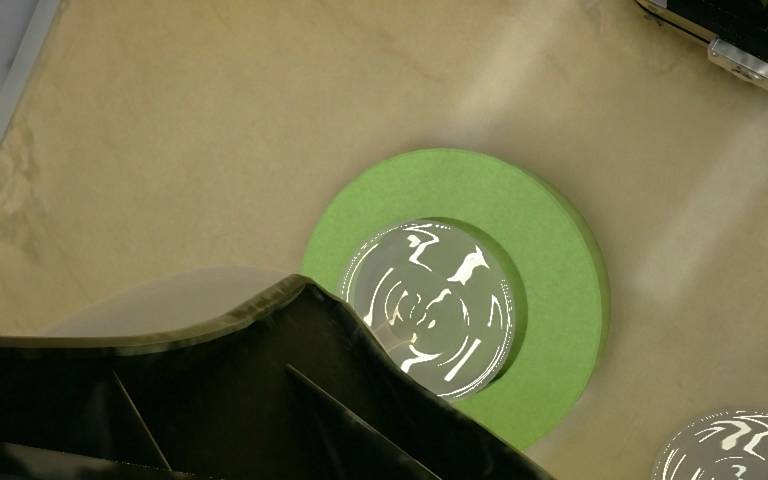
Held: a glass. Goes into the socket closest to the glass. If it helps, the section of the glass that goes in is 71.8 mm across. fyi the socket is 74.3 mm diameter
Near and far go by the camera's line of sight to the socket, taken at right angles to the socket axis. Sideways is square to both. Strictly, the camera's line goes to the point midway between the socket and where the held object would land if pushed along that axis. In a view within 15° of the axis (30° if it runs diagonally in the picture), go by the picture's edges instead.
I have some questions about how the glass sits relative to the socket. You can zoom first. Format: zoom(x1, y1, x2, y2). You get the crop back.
zoom(310, 140, 620, 450)
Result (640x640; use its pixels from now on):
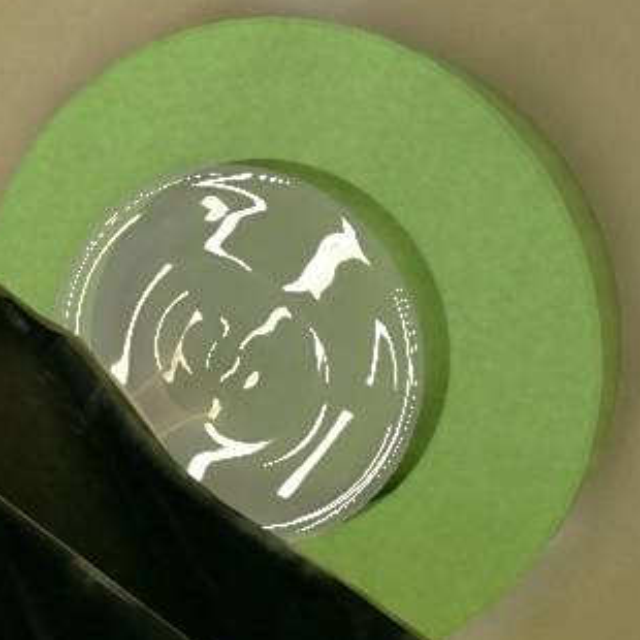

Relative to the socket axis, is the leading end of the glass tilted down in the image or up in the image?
up
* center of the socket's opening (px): (261, 348)
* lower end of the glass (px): (233, 355)
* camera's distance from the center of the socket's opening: 31.0 cm
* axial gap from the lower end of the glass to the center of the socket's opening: 16.4 mm

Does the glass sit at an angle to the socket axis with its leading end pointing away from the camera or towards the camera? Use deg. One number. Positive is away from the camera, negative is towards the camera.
1

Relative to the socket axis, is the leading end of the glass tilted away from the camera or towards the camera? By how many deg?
away, 1°
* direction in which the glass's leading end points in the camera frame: [0.35, -0.12, 0.93]

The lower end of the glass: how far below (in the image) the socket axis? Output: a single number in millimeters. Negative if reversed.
-0.6
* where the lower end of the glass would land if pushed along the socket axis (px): (262, 344)
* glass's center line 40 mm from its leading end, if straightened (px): (148, 387)
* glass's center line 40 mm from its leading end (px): (160, 406)
